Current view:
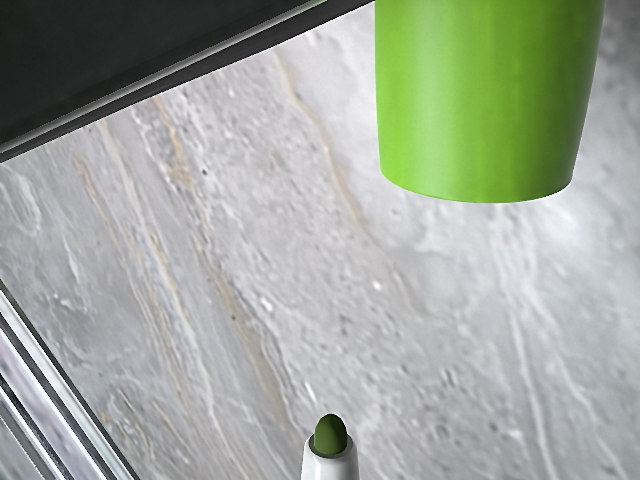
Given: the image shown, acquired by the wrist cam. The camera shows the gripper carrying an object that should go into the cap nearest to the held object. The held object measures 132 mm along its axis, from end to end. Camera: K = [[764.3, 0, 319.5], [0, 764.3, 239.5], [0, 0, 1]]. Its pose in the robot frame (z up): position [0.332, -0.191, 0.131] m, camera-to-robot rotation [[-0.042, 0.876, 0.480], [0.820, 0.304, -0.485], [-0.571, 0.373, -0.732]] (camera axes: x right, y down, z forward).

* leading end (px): x=330, y=416
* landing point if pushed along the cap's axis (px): x=330, y=143
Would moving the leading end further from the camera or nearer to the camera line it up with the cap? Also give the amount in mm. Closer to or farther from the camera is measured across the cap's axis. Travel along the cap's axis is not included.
4.7 mm nearer
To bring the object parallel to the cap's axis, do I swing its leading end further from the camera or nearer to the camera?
further
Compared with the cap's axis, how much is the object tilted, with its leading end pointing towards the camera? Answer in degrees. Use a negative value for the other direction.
2
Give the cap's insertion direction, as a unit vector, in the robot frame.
[-1.00, -0.09, -0.04]
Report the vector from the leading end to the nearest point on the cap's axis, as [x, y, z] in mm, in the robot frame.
[-0.9, 9.9, -0.1]
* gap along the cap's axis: 21.4 mm
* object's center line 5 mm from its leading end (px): x=330, y=466
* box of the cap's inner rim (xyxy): [391, 146, 559, 199]
